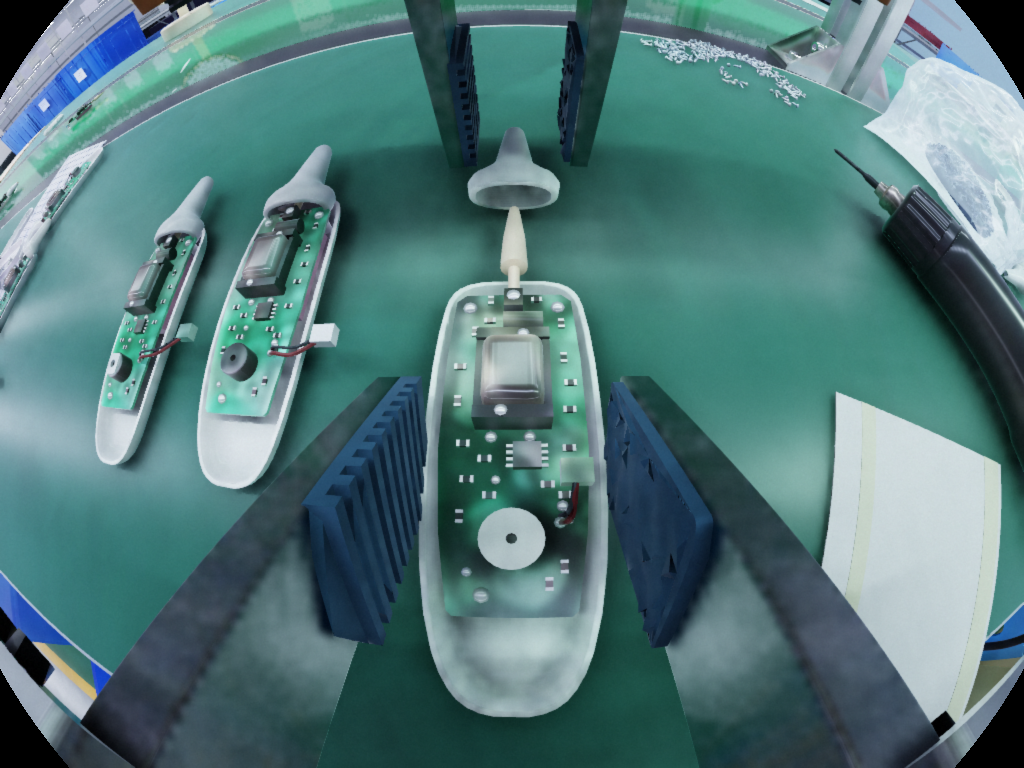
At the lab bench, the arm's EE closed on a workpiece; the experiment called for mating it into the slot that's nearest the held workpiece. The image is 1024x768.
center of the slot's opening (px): [513, 196]
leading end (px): [514, 209]
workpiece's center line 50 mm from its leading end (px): [513, 353]
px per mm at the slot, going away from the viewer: 2.4
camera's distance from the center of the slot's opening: 12.1 cm
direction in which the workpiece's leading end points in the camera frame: [0.01, -0.88, 0.48]
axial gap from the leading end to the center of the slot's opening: 3.5 mm
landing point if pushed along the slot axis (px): [514, 201]
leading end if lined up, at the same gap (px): [513, 204]
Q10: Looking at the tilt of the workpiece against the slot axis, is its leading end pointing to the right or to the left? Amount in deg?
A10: 0°
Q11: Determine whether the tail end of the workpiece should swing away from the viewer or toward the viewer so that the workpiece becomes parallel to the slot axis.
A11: away
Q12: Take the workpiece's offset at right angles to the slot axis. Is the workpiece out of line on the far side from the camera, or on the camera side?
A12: On the far side from the camera, 2.3 mm.
